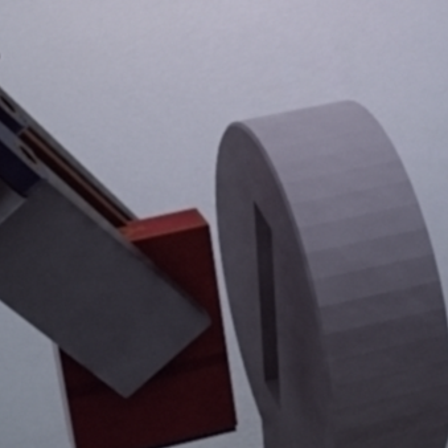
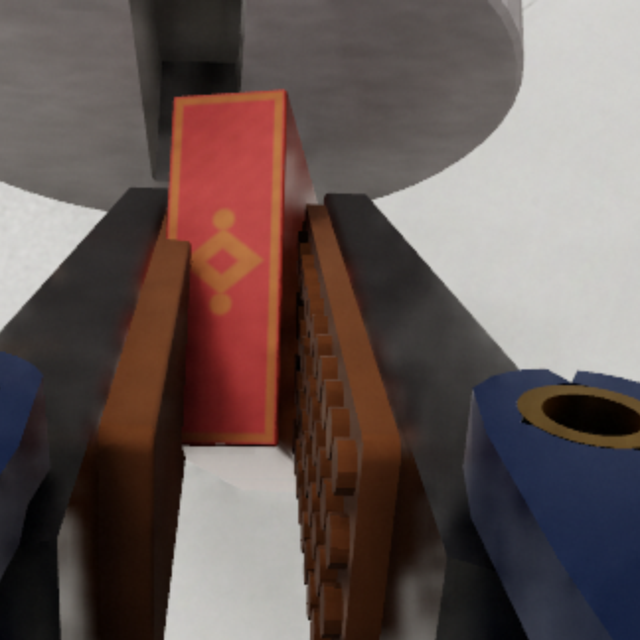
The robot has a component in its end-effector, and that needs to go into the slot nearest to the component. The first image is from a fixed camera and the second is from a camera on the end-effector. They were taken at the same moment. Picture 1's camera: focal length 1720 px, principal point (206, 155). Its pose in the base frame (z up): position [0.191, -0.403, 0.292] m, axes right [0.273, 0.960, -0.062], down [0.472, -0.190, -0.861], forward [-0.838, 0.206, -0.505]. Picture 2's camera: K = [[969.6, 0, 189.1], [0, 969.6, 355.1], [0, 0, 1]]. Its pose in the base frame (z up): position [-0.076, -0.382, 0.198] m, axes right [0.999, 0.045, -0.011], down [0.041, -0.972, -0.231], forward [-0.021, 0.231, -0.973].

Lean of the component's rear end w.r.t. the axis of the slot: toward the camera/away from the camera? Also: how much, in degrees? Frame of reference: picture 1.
away, 1°

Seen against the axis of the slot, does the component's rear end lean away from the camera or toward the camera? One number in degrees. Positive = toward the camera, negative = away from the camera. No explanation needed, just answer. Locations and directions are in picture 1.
-1
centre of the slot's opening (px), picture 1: (267, 308)
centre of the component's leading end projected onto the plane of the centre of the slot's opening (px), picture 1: (280, 306)
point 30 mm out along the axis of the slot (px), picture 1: (122, 340)
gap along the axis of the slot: 13 mm
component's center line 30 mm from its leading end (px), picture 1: (65, 354)

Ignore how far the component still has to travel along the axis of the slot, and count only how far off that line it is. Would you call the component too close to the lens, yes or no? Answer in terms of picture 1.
Yes

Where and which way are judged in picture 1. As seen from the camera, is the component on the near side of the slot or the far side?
near

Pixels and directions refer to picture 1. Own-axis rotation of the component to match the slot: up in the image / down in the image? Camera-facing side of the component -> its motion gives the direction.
down
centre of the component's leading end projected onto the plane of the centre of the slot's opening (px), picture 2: (268, 82)
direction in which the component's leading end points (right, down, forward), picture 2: [0.05, -0.97, 0.22]
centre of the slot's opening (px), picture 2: (190, 107)
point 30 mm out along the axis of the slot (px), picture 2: (179, 349)
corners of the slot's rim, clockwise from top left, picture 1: (253, 199), (271, 229), (281, 413), (264, 380)
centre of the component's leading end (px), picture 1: (218, 319)
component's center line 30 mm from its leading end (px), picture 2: (257, 456)
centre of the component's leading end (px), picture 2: (265, 185)

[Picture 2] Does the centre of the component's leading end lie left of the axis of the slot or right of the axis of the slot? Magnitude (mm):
right, 9 mm
